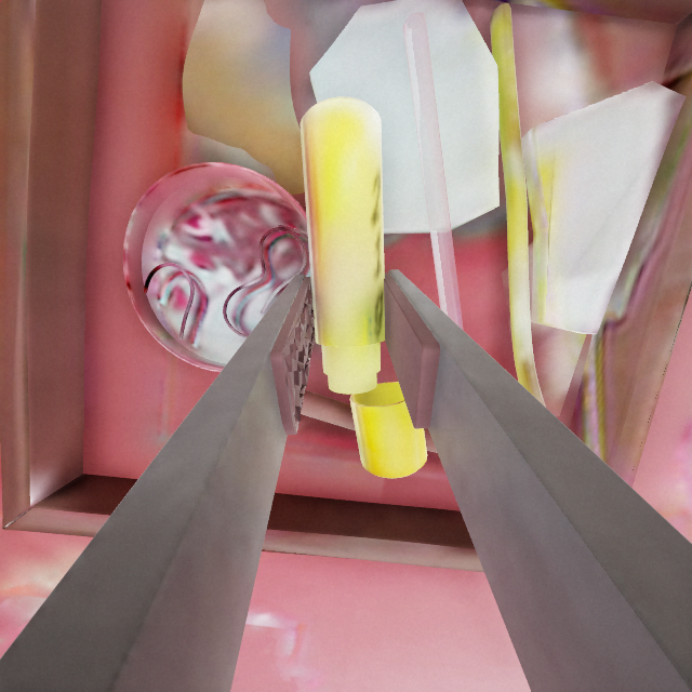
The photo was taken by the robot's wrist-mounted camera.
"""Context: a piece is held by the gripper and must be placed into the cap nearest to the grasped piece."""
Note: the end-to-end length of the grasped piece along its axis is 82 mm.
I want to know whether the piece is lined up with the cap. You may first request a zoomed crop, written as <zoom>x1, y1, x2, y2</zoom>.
<zoom>120, 160, 440, 480</zoom>
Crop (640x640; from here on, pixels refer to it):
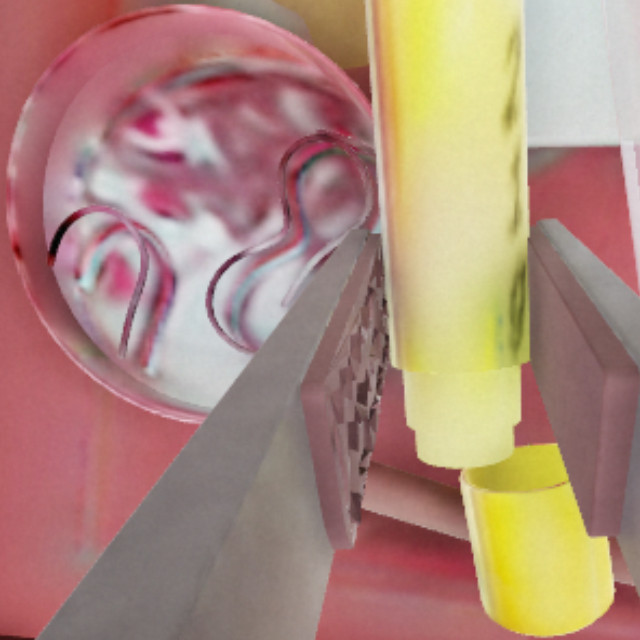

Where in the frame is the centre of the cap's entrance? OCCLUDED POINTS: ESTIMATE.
(527, 467)

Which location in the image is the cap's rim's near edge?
(534, 490)

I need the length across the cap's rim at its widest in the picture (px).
120

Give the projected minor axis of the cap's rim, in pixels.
43

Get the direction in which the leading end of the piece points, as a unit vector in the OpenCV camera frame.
[0.05, 0.98, 0.19]

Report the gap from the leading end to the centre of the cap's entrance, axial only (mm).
4.5

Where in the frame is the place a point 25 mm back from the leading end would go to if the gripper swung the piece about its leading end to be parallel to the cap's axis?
(440, 311)

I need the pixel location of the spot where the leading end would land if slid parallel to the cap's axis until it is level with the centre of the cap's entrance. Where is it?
(469, 474)

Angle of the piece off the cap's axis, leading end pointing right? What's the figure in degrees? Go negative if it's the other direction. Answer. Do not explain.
-7

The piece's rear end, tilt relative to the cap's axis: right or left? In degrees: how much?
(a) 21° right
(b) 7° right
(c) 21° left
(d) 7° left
b

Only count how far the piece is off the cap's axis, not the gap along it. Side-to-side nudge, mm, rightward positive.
10.3 mm

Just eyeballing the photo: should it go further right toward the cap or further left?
It should go further right.
